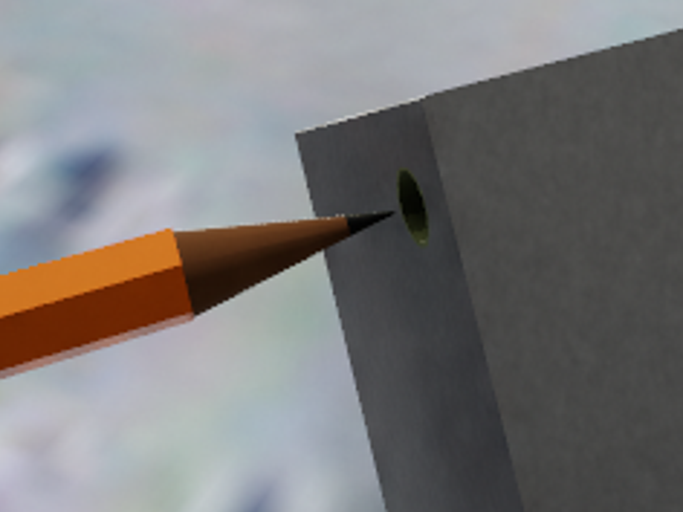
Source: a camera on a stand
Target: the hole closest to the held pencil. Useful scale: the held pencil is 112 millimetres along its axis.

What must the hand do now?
Tilt the held pencil's rear end 7 degrees to the near side, pivoting on its leading end. Move the held pencil 4.6 mm to the near side. Then slide it straight in.
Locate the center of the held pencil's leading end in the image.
(394, 212)
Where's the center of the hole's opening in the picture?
(412, 206)
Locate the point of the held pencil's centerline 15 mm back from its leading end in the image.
(208, 266)
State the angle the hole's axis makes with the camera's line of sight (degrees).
72
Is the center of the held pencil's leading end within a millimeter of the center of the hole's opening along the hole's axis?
Yes
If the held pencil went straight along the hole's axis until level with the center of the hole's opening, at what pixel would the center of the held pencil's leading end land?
(395, 211)
